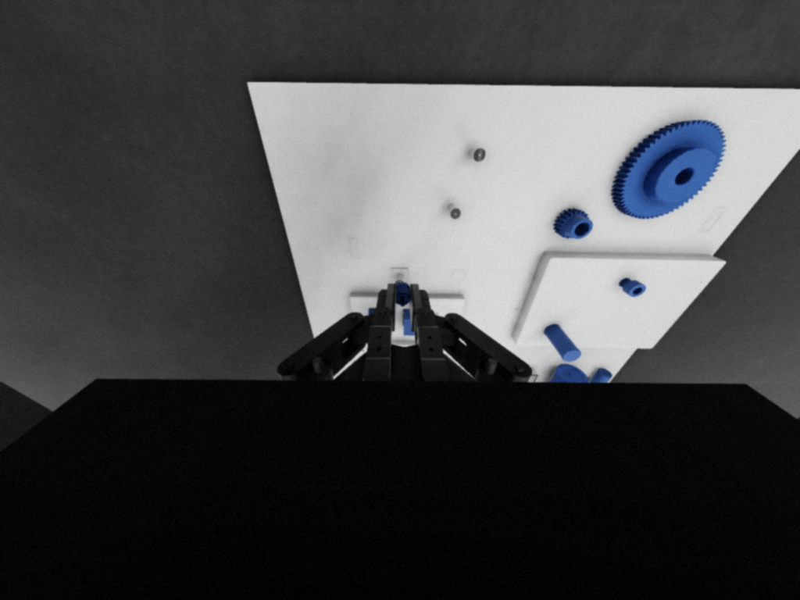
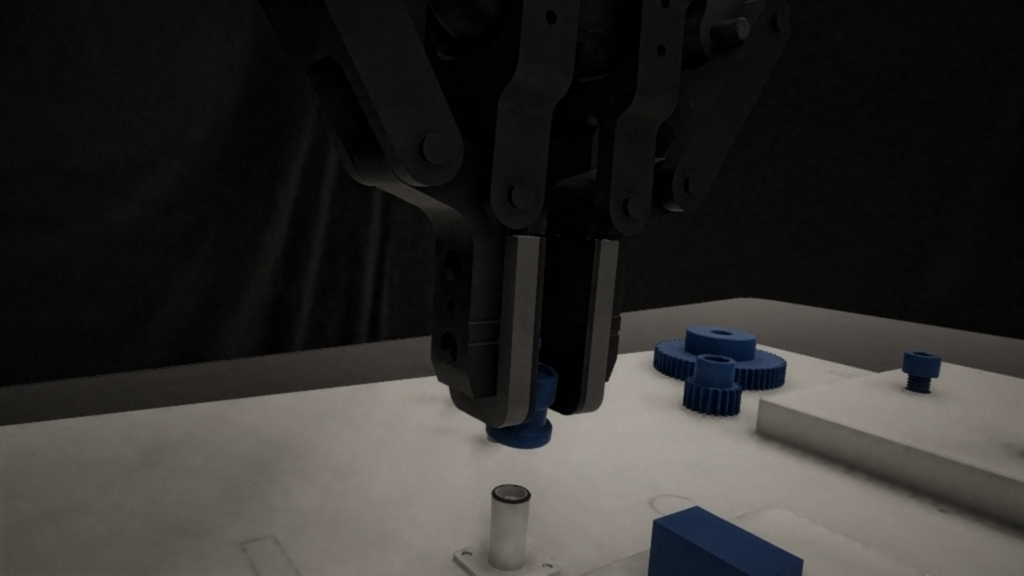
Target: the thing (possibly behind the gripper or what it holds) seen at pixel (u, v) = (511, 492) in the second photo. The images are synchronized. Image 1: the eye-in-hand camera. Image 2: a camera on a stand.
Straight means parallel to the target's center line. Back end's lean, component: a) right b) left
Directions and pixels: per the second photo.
a
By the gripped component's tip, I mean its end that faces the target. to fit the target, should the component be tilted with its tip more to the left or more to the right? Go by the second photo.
right
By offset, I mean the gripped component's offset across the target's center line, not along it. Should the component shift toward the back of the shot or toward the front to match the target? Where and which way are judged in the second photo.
Toward the front
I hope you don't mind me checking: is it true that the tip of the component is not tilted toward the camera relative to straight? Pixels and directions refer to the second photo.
Yes
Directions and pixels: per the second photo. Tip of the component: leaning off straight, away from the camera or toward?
Away
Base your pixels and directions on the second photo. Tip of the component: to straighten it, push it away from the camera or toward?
Toward
